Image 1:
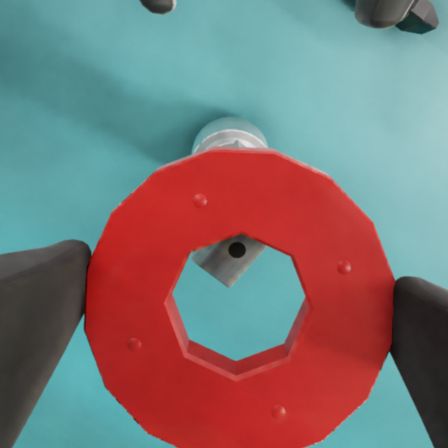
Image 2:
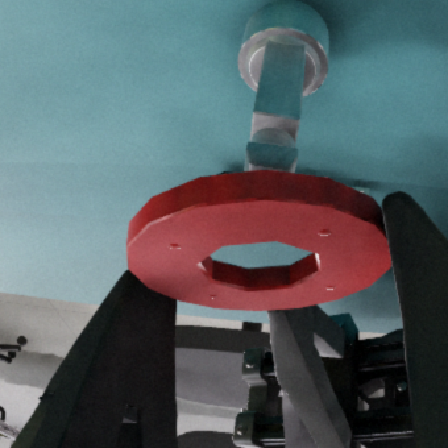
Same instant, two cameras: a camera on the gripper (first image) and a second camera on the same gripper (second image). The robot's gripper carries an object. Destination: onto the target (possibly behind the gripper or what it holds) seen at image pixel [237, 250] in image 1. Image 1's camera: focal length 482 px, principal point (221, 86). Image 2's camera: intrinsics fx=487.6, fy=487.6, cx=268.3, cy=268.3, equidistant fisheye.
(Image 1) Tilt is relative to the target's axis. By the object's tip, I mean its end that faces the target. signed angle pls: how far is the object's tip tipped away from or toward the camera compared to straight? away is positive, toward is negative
+11°

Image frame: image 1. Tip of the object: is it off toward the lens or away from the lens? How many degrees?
Away from the lens, 11°

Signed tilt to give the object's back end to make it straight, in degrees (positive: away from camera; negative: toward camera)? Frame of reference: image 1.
+11°
